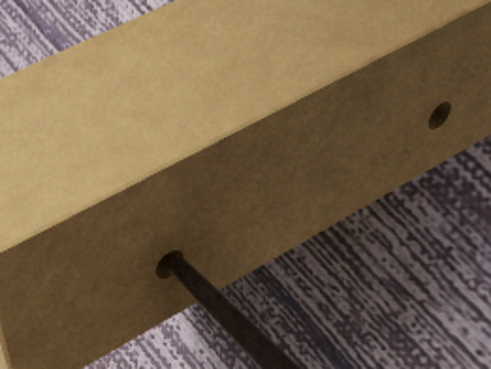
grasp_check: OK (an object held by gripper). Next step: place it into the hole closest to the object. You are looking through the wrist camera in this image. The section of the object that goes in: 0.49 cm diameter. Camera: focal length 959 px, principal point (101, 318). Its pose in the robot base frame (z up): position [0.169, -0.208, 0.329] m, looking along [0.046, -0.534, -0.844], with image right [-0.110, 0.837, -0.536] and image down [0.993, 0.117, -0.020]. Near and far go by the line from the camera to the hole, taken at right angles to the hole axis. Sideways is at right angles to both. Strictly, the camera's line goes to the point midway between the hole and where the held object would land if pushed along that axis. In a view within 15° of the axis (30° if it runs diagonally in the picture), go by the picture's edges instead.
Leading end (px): (176, 263)
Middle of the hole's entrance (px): (169, 264)
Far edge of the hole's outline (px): (177, 271)
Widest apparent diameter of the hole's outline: 34 px
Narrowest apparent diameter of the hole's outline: 20 px
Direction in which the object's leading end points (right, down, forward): [-0.39, -0.50, 0.78]
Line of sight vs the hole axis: 54°
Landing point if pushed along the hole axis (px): (172, 260)
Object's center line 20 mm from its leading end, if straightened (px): (242, 325)
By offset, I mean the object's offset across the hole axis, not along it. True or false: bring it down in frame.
True
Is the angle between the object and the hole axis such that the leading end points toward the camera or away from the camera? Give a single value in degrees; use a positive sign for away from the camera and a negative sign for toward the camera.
14
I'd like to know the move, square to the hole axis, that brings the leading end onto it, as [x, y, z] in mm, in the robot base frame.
[0.9, -0.5, -0.1]
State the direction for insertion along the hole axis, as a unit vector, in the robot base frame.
[-0.49, -0.85, -0.20]
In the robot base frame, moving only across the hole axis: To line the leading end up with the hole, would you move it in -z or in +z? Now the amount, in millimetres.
-z, 0.1 mm
